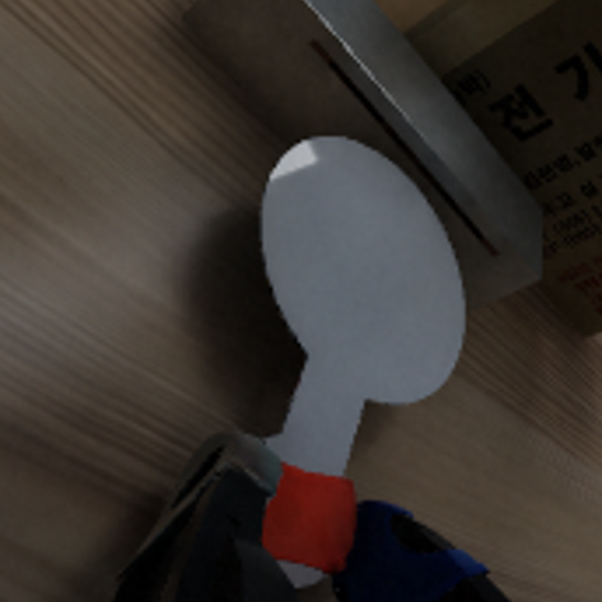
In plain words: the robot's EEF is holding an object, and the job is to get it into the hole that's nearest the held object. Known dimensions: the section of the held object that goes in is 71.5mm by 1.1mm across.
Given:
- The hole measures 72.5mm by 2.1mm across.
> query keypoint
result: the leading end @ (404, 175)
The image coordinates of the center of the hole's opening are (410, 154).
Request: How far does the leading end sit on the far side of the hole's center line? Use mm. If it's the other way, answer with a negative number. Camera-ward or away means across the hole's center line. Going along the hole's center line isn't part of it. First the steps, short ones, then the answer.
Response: Leading end at (404, 175), hole at (410, 154)
Gap along the axis ≈ 6.4 mm
Pushed straight in, it lands at (408, 164)
Its miss has a component of 9.8 px further from the camera
Scale that way ≈ 2.88 px/mm
Offset = 9.8 / 2.88 = 3.4 mm
Answer: 3.4
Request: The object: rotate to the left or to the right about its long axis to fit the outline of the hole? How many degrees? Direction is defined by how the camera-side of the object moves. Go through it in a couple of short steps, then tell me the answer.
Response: Across its leading end, its midline runs from (381, 152) to (426, 197)
Matched to the hole, that would run from (382, 152) to (426, 197)
So it's rolled about 0°
Answer: 0 degrees
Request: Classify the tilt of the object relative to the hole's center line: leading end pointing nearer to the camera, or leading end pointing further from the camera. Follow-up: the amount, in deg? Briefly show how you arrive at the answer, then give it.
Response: If it were straight, the object would be seen about 33° from end-on
It's seen about 41° from end-on
Its rear end leans 41 - 33 = 8° further from the camera, so its leading end points nearer to the camera
Answer: 8 degrees nearer
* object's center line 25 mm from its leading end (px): (384, 235)
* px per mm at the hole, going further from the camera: 2.9
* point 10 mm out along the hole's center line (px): (404, 171)
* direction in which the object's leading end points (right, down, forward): [0.20, -0.66, 0.73]
